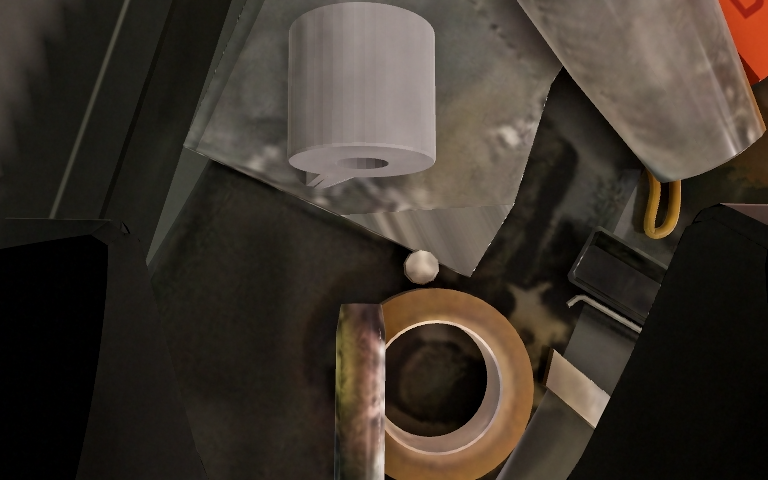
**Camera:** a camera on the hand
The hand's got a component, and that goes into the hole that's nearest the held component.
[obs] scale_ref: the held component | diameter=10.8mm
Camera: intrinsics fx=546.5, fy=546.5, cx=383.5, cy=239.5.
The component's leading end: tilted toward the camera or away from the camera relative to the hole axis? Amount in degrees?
Away, 5°
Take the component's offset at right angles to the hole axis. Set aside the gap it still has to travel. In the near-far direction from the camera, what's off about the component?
It's too far from the camera.
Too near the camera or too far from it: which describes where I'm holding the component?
Too far from it.
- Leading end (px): (361, 304)
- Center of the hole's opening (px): (361, 163)
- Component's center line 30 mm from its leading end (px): (359, 446)
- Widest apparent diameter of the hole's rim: 53 px
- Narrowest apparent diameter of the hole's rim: 11 px
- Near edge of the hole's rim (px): (361, 157)
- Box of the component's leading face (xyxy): [340, 303, 382, 305]
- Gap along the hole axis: 31 mm
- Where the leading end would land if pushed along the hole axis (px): (361, 166)
